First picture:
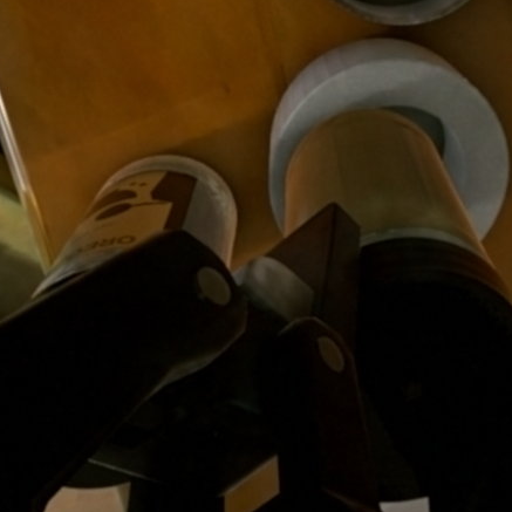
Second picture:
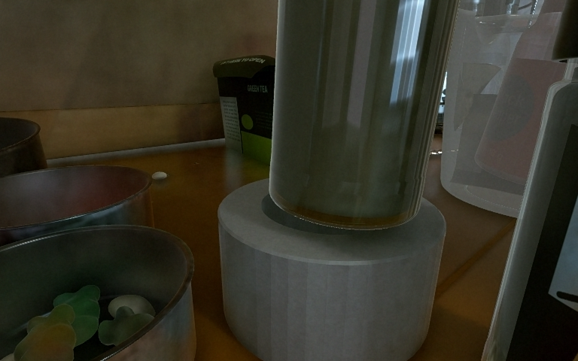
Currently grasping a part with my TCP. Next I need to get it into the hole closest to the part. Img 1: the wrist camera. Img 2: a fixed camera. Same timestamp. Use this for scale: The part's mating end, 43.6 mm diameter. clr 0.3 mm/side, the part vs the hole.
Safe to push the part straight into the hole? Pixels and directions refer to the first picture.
Not yet. Swing the part's rear end 2° right and 2° toward the camera, pivoting on its leading end. Move the part 8.0 mm right and 5.0 mm away from the camera. Then slide it straight in.
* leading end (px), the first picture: [364, 178]
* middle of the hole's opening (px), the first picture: [393, 177]
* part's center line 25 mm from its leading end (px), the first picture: [373, 218]
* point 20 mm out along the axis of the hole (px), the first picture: [405, 204]
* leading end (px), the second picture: [341, 200]
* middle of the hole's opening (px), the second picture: [327, 203]
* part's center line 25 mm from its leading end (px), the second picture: [351, 115]
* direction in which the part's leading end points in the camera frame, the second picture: [-0.06, 0.95, 0.30]
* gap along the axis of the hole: 4.8 mm
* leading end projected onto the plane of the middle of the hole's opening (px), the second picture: [340, 214]
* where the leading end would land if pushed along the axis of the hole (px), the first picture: [362, 172]
